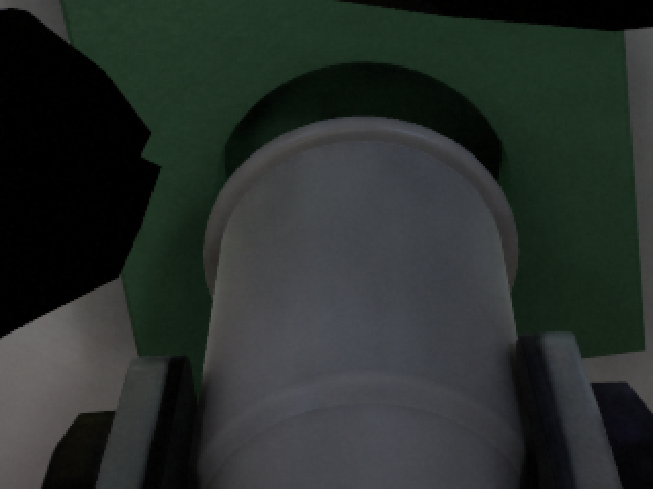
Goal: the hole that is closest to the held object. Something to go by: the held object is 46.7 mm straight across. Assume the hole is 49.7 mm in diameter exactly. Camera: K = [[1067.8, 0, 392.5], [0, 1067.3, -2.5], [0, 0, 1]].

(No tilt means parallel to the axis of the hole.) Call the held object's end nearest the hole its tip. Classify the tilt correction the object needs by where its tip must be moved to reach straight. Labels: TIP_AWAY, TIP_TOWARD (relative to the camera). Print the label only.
TIP_AWAY

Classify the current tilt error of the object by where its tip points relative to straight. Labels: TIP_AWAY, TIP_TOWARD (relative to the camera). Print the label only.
TIP_TOWARD

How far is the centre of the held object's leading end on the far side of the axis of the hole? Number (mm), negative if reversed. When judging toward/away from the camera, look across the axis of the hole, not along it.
-0.5

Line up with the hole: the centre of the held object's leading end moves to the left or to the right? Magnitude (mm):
Right, 0.4 mm

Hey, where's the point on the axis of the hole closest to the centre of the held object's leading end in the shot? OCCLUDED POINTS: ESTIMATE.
[364, 251]

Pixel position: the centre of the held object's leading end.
[361, 248]

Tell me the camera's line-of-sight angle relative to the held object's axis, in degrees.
34.2°

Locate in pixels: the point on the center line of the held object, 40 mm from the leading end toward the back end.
[363, 447]

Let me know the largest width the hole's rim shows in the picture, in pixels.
302 px

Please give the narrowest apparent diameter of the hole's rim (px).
272 px

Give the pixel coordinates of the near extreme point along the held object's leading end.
[360, 111]

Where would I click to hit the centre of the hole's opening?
[363, 204]

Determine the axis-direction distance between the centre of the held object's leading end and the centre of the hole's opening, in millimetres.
15.3 mm

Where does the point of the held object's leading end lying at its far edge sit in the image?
[362, 372]
